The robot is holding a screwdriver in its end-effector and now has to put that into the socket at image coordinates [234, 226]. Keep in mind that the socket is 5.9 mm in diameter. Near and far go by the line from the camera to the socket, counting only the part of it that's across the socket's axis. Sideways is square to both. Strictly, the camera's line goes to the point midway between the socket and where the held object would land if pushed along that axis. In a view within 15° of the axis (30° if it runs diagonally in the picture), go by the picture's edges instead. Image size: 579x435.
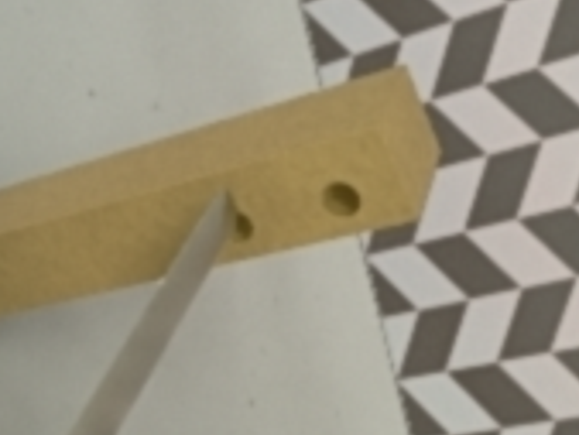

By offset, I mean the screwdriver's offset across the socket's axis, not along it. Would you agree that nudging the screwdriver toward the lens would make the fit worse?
Yes

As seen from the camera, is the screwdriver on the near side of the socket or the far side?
near
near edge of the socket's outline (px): (242, 213)
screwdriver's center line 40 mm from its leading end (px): (128, 374)
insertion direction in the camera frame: [0.30, -0.59, 0.75]
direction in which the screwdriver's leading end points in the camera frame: [0.31, -0.59, 0.75]
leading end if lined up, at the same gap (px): (229, 236)
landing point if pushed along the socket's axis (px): (237, 190)
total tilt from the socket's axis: 0°
